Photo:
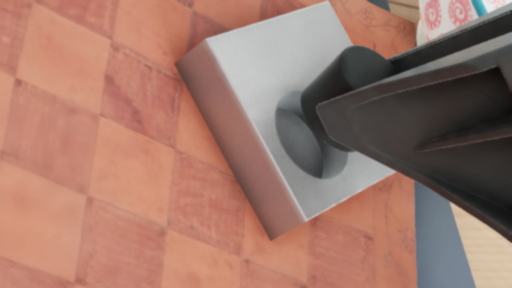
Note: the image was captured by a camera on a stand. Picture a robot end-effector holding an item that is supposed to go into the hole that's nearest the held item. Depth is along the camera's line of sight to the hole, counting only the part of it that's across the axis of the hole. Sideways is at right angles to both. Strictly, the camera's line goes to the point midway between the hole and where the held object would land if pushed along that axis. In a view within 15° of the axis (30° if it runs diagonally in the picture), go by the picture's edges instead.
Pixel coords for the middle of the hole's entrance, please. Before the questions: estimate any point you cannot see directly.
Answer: [312, 134]
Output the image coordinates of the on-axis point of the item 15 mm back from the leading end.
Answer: [360, 93]
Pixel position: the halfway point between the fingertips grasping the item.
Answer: [343, 105]
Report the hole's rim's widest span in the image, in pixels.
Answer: 97 px
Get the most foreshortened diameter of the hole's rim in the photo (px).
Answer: 62 px
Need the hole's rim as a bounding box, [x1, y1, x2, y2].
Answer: [274, 90, 348, 178]
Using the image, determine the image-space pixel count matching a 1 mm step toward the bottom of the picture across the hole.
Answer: 2.9
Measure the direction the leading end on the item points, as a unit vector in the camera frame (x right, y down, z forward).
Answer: [-0.57, 0.56, 0.60]
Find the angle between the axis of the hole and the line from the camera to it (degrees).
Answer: 50.5°
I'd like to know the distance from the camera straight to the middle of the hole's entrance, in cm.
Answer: 38.5 cm
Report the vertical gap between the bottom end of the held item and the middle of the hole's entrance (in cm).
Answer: 0.40 cm
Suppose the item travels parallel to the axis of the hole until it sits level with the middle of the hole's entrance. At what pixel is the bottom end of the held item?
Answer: [325, 123]
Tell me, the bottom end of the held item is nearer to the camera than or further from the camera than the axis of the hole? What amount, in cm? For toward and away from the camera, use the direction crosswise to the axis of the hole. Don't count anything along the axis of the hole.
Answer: further, 0.93 cm
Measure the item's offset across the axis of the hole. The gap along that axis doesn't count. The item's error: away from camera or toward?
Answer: Away from the camera.
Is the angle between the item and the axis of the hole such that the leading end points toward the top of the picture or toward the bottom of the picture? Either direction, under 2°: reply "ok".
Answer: down
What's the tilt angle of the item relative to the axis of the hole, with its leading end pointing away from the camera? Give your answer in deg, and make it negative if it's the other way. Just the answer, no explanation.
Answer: -4.2
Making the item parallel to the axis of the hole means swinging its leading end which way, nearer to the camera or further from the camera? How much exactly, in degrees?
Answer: further, 4.2°
